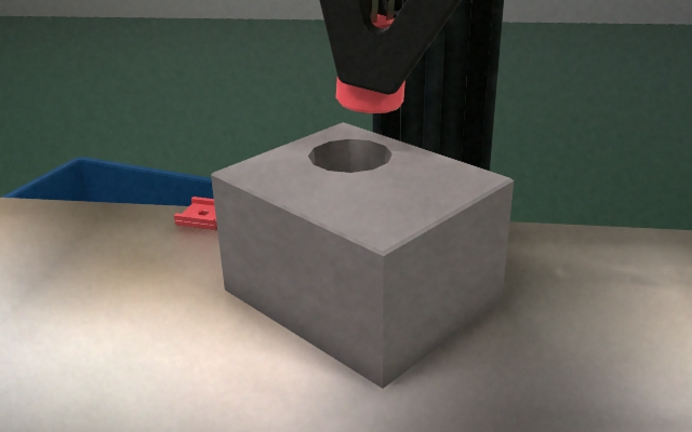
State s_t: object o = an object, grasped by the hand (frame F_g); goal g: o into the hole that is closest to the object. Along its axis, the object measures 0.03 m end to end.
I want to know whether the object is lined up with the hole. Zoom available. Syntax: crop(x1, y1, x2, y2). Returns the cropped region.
crop(240, 0, 520, 280)
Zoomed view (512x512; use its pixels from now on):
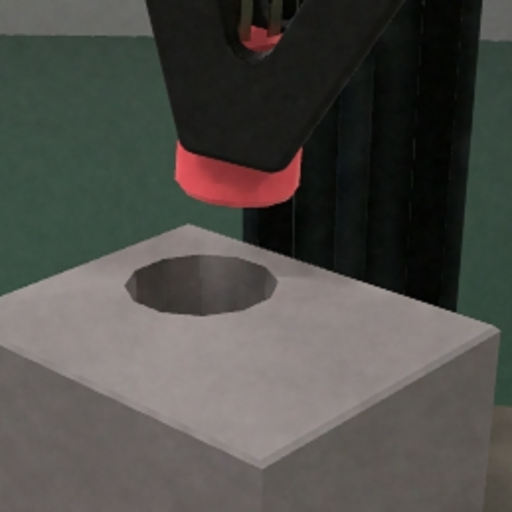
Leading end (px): (236,188)
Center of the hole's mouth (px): (201,283)
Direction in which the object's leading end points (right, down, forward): [-0.05, 0.88, 0.47]
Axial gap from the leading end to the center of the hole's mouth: 12.4 mm
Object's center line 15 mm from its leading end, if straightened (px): (236,83)
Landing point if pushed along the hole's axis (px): (237,269)
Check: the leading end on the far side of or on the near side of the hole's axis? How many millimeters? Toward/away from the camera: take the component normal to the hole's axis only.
5.1 mm to the far side
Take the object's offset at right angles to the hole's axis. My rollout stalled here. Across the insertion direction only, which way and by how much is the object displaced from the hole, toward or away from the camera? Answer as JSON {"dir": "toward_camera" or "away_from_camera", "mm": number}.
{"dir": "away_from_camera", "mm": 5.1}
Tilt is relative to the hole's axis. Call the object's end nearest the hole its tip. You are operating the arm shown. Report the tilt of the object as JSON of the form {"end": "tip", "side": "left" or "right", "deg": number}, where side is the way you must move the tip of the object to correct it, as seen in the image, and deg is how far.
{"end": "tip", "side": "right", "deg": 4.2}
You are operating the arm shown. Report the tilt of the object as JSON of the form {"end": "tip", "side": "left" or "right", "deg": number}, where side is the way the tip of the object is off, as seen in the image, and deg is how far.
{"end": "tip", "side": "left", "deg": 4.2}
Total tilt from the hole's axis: 4.3°
